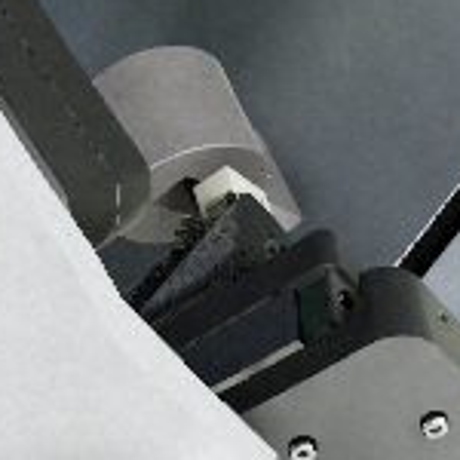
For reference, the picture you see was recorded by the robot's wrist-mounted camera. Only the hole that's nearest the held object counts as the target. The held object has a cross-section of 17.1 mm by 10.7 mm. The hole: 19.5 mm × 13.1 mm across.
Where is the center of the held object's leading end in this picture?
(228, 189)
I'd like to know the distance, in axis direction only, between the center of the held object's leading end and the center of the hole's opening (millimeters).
4.2 mm
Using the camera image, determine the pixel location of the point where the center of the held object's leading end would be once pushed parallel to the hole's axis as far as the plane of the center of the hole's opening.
(223, 176)
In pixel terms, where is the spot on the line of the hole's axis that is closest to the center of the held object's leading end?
(197, 211)
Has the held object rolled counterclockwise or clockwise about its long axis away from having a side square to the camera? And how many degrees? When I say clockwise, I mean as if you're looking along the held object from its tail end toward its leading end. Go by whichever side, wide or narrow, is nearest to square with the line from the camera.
counterclockwise, 25.2°
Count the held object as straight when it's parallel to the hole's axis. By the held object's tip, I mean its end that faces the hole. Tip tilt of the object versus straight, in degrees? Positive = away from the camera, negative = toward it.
+8.2°
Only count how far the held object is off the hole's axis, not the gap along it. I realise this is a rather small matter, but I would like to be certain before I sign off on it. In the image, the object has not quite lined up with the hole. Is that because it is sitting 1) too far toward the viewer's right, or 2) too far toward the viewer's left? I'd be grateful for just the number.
1
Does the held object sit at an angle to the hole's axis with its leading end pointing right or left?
right
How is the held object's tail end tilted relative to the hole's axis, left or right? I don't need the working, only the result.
left
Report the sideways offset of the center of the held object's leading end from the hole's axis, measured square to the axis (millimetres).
10.5 mm
